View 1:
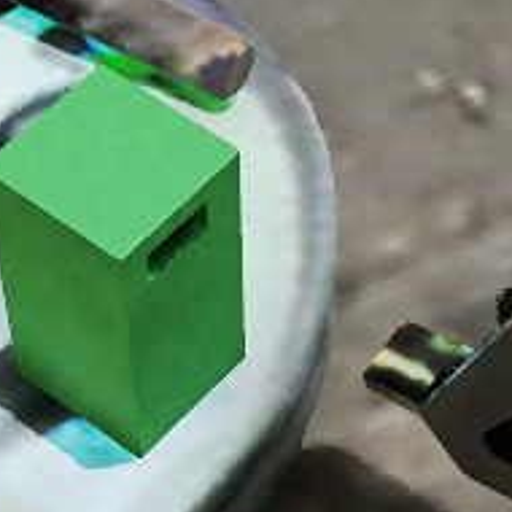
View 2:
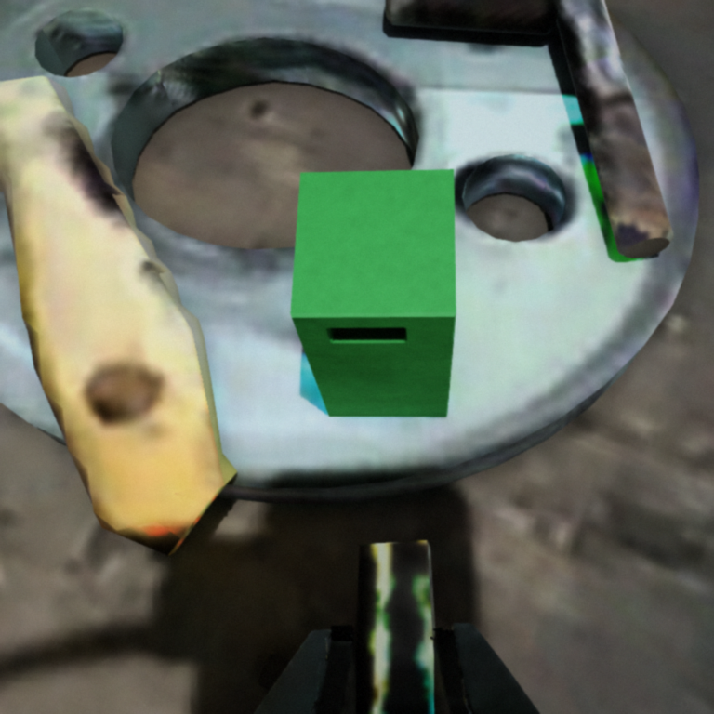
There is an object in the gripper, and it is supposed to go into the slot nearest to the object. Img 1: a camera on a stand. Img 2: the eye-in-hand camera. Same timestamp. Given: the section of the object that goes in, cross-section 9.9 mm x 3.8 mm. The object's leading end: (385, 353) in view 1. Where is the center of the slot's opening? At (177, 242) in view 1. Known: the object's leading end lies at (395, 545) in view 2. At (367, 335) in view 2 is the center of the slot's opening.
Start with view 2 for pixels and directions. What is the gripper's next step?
Swing the object's tail end 10 degrees to the far side, pivoting on its leading end. Twist it 8 degrees clockwise, as seen from its tail end. Shift the object 4.7 mm left and 2.5 mm to the near side. Then slide it straight in.
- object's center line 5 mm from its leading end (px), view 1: (418, 369)
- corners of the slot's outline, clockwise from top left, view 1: (146, 256), (206, 200), (208, 228), (148, 283)
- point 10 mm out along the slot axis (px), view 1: (236, 280)
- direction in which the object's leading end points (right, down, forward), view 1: [-0.72, -0.37, 0.58]
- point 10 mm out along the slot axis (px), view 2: (365, 398)
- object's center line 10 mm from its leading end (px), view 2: (395, 619)
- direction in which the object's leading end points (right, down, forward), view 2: [0.01, -0.85, 0.53]
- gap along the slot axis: 30.6 mm
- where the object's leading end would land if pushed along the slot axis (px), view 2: (397, 342)
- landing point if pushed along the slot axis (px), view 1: (201, 234)
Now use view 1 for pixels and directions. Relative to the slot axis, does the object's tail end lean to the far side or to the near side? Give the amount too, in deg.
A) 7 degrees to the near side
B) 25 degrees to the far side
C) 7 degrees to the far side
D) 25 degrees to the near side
A
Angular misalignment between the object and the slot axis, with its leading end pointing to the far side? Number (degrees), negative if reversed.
7
